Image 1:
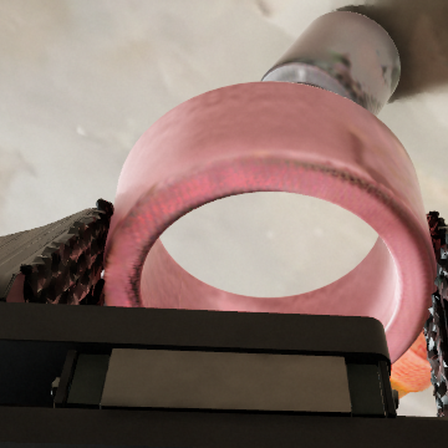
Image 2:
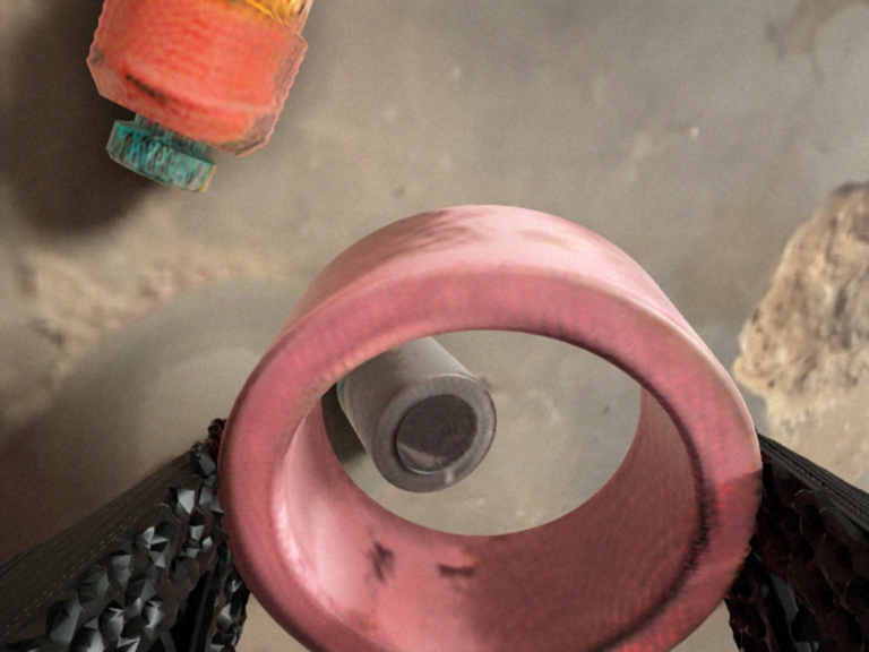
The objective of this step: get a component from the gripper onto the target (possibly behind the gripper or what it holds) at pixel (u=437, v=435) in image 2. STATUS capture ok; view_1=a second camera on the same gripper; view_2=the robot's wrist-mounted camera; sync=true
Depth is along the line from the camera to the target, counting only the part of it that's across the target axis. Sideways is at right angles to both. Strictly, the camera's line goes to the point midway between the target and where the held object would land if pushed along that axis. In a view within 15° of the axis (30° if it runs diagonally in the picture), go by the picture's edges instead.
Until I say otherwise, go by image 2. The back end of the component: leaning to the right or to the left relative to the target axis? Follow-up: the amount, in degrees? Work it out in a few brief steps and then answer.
Leading end at (479, 407)
20 mm back along its center line: (482, 480)
If it were straight, that would be at (540, 469)
The difference has a component of 50.9 px to the left
At about 7.05 px/mm, that's 50.9 / 7.05 = 7.2 mm
Its back end leans asin(7.2 / 20) = 21° that way, so its leading end points to the right
Answer: left, 21°
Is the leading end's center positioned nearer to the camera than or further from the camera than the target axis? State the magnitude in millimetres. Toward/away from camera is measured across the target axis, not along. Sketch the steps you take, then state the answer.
Image 2: leading end at (479, 407), target at (437, 435)
Image 1: leading end at (269, 211), target at (306, 115)
Let g be the gap along the axis, d the offset away from image 2's camera, and s the offset to the right in image 2
s ≈ 9.1 mm
In image 2 it looks 0.9 mm out along the axis: 0.6 g + 0.8 d - 0.04 s = 0.9
In image 1 it looks 22.6 mm out along the axis: 0.62 g - 0.38 d + 0.69 s = 22.6
Solving: g = 18.7 mm, d = -12.4 mm
Answer: nearer, 12.4 mm
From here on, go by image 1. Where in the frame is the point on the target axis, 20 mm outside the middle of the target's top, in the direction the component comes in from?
(272, 160)
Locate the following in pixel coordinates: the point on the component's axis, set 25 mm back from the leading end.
(269, 283)
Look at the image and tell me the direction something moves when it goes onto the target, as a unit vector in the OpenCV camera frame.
[0.39, -0.58, 0.72]
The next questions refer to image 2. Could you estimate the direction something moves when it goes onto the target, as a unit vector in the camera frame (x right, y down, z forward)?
[-0.38, -0.33, 0.87]
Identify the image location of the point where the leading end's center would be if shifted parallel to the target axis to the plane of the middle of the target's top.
(436, 365)
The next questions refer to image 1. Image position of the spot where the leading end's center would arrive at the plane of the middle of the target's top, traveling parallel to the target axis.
(300, 167)
